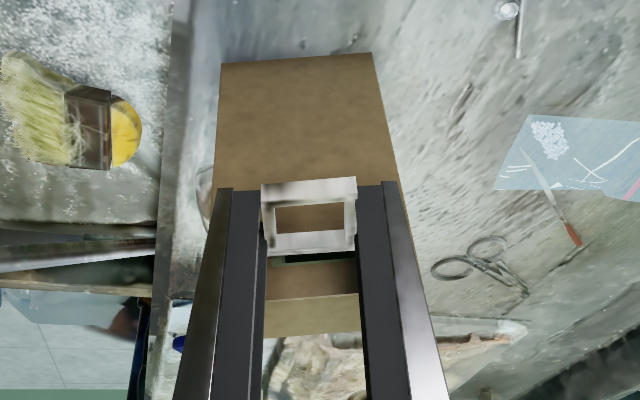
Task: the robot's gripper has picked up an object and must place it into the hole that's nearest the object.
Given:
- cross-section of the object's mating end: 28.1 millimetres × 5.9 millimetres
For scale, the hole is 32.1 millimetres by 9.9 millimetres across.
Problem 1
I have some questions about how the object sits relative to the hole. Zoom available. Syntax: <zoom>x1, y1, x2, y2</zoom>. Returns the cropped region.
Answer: <zoom>160, 90, 430, 360</zoom>
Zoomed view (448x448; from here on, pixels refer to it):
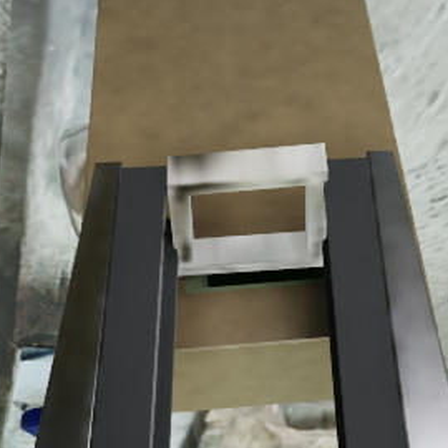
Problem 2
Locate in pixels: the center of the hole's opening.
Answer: [285, 259]
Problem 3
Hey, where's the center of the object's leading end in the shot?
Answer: [250, 258]
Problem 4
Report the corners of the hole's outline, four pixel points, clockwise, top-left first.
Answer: [201, 244], [365, 231], [372, 274], [202, 287]
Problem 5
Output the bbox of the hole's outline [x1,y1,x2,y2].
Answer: [201, 231, 372, 287]
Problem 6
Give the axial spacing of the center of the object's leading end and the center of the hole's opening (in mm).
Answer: 2.0 mm
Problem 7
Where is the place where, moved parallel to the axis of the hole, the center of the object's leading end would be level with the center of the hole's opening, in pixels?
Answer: [250, 263]
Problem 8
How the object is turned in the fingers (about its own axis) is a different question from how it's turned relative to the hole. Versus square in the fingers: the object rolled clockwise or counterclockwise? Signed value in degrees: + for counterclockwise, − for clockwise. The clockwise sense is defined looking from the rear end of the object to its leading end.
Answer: 1
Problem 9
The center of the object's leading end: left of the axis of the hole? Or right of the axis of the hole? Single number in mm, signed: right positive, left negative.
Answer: -6.7
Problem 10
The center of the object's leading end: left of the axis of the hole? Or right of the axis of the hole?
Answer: Left
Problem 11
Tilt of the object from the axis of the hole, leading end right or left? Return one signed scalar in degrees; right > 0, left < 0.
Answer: 1
